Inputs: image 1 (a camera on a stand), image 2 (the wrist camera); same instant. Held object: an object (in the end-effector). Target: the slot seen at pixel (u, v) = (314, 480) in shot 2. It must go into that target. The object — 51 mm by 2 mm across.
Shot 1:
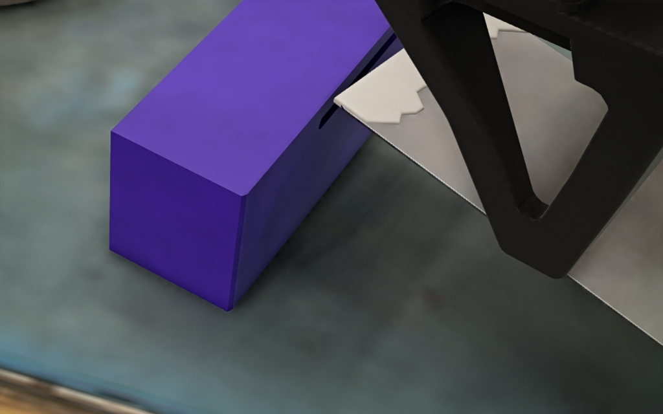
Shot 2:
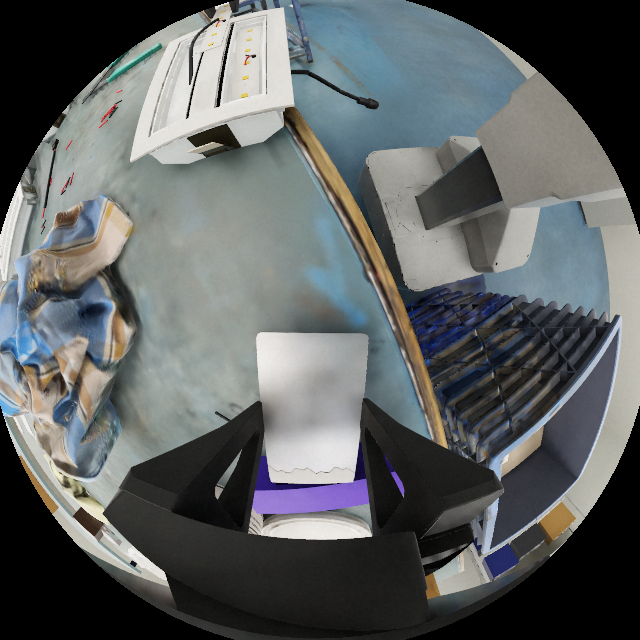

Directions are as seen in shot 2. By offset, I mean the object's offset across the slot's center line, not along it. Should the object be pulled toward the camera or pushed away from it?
pushed

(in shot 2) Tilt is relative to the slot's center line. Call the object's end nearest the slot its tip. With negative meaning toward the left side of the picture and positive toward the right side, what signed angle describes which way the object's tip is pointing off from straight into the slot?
-13°

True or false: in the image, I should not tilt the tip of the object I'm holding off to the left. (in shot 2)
True
